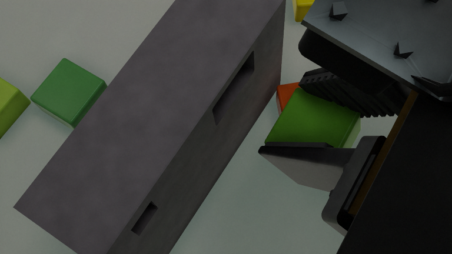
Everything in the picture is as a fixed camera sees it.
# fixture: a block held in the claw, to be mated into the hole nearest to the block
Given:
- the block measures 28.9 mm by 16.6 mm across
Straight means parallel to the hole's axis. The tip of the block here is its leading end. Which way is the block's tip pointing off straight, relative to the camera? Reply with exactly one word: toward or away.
away
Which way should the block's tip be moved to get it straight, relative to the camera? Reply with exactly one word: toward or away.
toward
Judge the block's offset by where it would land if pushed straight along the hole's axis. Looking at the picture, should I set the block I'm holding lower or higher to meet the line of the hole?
higher
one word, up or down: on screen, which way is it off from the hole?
down
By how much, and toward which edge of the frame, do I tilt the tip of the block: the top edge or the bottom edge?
5° toward the top edge
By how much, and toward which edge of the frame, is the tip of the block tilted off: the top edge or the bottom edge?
5° toward the bottom edge
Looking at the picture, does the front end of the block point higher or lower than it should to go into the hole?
lower
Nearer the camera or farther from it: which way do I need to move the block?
Nearer the camera.
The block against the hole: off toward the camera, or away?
away
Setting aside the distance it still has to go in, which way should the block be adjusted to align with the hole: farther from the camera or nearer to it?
Nearer
